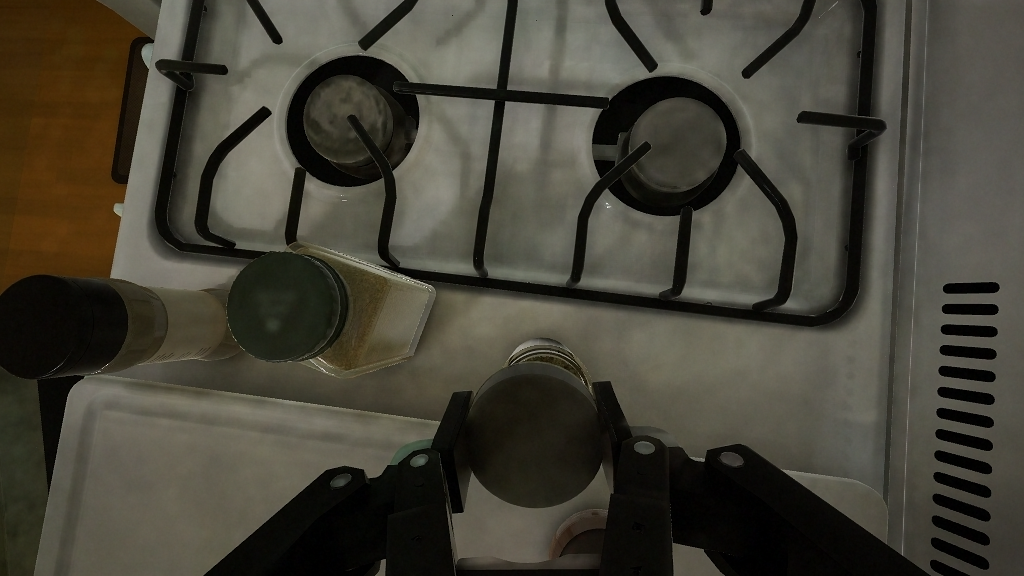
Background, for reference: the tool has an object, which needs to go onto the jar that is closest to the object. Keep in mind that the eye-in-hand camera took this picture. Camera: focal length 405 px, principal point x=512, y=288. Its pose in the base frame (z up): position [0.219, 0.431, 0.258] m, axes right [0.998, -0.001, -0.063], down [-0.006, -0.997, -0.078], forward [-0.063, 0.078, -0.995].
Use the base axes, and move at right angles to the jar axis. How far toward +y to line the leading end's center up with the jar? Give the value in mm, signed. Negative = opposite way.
+3.3
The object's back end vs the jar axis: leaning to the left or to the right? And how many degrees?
0°
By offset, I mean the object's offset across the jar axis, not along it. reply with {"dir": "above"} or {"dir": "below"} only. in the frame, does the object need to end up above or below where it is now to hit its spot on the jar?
{"dir": "above"}
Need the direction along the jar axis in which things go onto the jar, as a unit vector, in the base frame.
[0.00, 0.00, -1.00]
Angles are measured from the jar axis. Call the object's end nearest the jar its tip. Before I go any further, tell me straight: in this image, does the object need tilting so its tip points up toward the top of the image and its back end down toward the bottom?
No
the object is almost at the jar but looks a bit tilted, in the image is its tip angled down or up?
its tip is angled up.
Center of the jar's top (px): x=544, y=400
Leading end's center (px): x=533, y=424
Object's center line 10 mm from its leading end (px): x=533, y=438
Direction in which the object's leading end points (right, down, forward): [0.07, -0.11, 0.99]
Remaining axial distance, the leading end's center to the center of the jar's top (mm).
Unclear from nearly end-on: about 9 to 28 mm. A side view would help.
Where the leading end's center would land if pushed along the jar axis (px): x=534, y=408
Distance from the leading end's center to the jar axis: 5.3 mm
